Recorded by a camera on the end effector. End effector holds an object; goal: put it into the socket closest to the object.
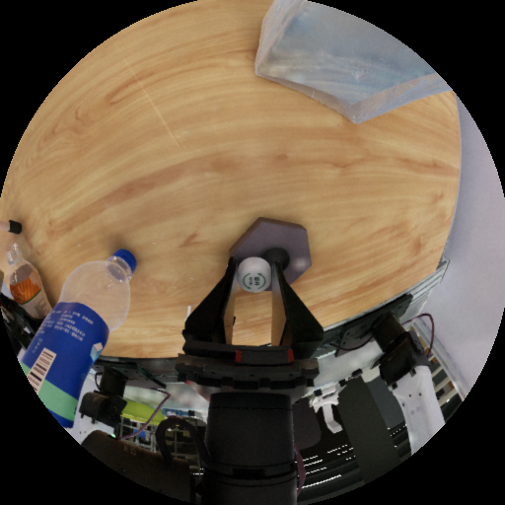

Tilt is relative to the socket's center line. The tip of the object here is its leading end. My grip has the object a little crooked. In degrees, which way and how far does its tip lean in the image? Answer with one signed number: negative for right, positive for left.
-10°
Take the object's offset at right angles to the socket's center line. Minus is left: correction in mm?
20.3 mm
